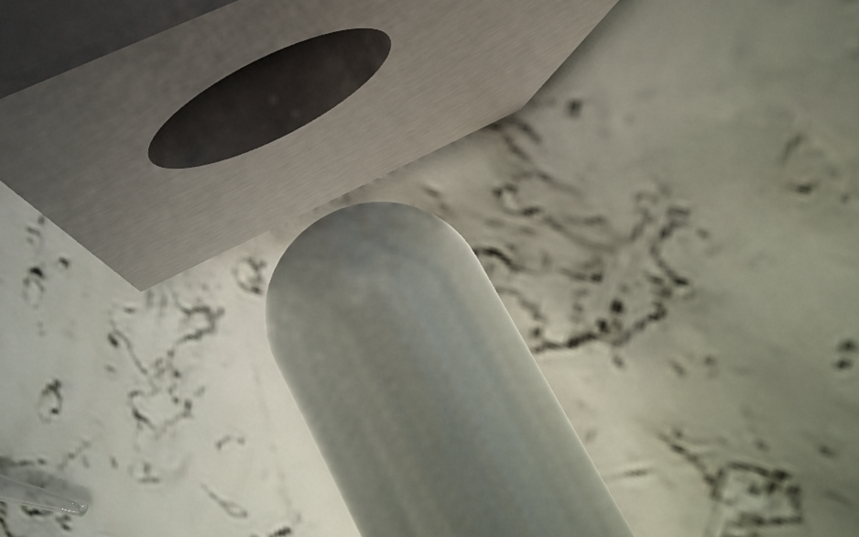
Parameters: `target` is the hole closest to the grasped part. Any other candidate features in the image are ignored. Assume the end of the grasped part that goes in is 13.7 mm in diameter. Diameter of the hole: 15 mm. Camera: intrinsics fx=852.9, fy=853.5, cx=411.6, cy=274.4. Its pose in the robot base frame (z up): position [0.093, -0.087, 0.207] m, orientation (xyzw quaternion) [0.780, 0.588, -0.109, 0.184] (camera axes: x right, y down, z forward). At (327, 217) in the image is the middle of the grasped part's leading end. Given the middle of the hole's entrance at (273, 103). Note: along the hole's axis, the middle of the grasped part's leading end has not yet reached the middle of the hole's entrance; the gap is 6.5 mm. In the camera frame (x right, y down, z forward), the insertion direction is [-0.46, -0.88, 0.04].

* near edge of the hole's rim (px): (252, 62)
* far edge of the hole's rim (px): (288, 133)
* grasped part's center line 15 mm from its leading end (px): (444, 437)
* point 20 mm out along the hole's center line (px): (438, 420)
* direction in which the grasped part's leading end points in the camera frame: [-0.47, -0.88, 0.10]
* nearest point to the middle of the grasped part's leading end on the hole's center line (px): (326, 205)
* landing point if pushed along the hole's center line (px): (279, 123)
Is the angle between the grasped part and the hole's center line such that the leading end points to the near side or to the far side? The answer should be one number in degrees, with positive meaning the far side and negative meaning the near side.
3
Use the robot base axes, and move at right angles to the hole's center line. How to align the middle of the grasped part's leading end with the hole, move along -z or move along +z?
+z
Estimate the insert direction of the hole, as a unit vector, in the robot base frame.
[-0.98, -0.21, 0.00]
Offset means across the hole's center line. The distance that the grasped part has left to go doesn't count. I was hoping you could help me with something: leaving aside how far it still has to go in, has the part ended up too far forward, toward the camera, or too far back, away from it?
back
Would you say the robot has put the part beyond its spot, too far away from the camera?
Yes
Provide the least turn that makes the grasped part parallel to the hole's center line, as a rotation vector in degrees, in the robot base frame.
[-1, 3, -2]
